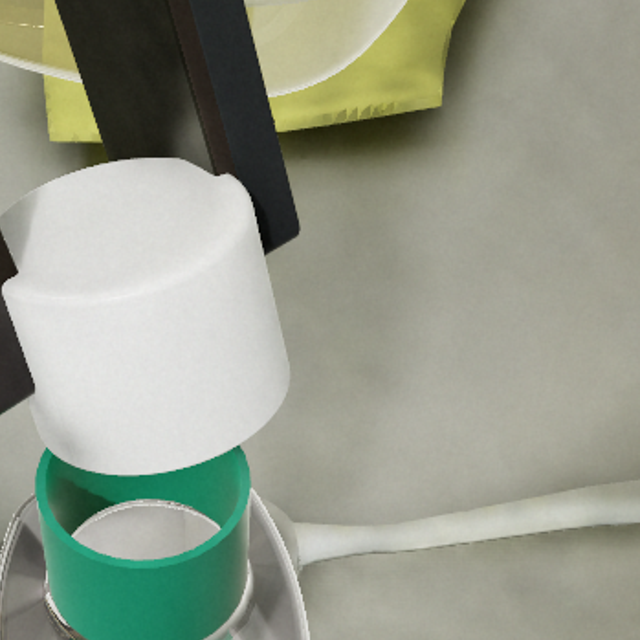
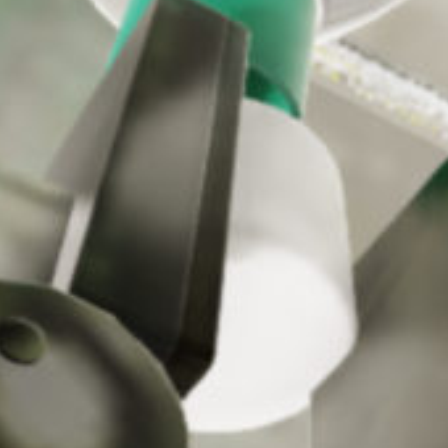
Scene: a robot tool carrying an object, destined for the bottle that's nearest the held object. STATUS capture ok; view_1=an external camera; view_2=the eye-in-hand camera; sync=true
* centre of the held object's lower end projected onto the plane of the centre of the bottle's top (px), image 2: [231, 125]

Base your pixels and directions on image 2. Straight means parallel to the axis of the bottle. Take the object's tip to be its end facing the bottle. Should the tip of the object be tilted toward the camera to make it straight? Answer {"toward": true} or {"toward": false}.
{"toward": true}
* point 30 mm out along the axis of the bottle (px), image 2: [133, 394]
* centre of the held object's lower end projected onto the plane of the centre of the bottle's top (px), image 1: [166, 458]
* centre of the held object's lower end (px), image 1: [164, 394]
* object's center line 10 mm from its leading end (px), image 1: [137, 302]
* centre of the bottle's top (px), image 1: [144, 480]

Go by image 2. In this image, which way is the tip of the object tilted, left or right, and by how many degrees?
Left, 5 degrees

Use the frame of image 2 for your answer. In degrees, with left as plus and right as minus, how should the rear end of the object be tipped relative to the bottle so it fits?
+5°
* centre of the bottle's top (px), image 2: [198, 116]
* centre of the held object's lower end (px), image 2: [215, 202]
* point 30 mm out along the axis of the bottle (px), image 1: [132, 252]
